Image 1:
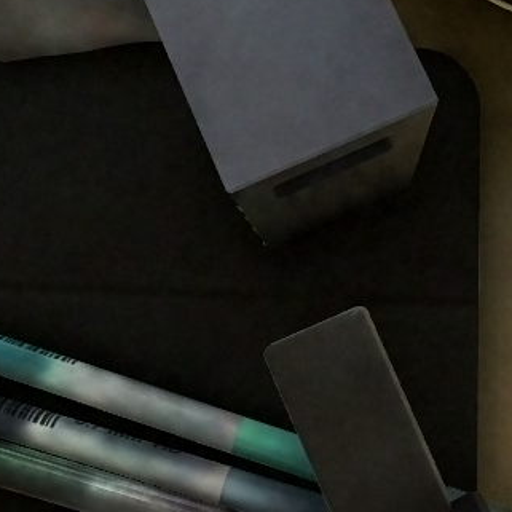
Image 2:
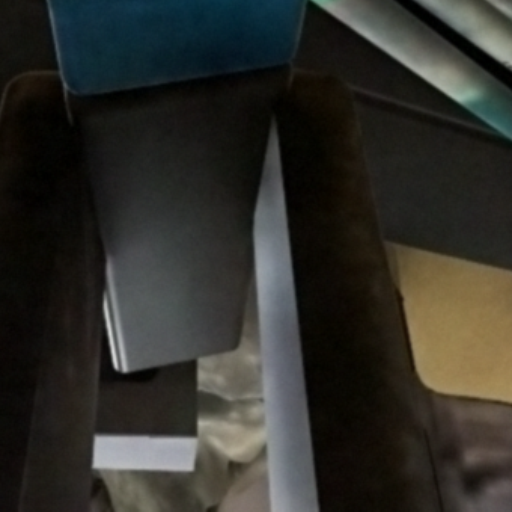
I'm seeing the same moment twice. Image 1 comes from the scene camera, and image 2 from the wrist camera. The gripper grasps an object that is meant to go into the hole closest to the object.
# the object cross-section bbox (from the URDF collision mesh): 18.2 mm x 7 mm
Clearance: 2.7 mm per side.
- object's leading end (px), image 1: [313, 326]
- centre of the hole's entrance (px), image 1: [334, 167]
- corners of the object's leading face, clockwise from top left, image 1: [258, 350], [269, 344], [365, 302], [359, 306]
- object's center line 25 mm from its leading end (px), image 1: [374, 468]
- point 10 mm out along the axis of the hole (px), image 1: [357, 218]
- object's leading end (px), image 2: [174, 340]
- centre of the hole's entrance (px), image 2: [92, 343]
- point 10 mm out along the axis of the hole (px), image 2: [86, 326]
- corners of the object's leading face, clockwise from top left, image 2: [107, 329], [229, 305], [242, 352], [115, 378]
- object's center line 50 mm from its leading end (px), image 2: [175, 133]
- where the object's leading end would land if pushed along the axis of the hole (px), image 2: [174, 381]
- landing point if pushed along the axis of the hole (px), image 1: [255, 194]
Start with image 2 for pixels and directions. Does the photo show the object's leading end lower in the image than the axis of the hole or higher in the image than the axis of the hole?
lower
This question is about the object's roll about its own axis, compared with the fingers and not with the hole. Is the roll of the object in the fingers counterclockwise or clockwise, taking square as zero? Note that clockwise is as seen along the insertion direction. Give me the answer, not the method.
counterclockwise
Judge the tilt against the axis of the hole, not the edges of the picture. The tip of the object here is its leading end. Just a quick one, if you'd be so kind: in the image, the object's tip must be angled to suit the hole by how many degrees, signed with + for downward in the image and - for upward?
-5°
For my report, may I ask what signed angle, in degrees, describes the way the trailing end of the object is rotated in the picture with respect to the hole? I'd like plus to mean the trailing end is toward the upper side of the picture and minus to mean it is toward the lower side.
+5°
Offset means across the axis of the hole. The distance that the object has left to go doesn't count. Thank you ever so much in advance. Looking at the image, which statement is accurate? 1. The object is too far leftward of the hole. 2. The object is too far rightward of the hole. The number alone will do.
2
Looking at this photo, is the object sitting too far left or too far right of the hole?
It's sitting too far right.
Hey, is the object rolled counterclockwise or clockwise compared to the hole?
counterclockwise
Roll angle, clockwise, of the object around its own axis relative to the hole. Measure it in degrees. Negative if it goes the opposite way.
-13
